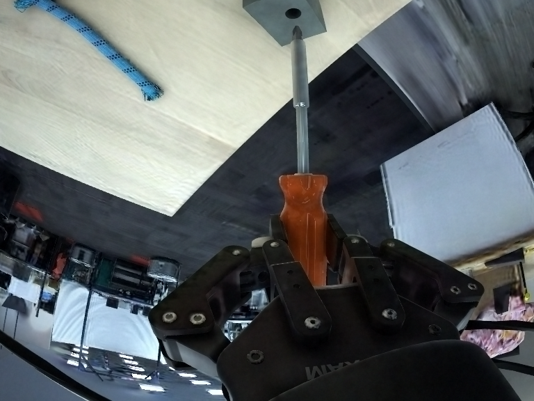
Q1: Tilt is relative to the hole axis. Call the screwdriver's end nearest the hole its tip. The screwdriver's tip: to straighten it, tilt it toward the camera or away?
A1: Away, by 8°.
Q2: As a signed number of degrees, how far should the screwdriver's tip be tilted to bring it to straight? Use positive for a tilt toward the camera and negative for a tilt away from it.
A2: -8°
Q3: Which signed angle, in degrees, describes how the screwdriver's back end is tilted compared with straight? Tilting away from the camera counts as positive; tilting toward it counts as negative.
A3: +8°
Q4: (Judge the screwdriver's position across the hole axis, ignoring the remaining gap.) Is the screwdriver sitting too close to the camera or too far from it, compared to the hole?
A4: Too close
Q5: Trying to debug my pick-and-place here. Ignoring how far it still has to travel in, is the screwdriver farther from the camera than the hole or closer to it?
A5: Closer
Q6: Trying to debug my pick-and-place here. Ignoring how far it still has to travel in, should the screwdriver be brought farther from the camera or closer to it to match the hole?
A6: Farther
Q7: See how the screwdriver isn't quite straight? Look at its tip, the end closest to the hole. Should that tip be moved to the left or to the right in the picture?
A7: Left
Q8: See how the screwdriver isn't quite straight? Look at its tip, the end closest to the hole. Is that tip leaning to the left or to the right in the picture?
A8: Right
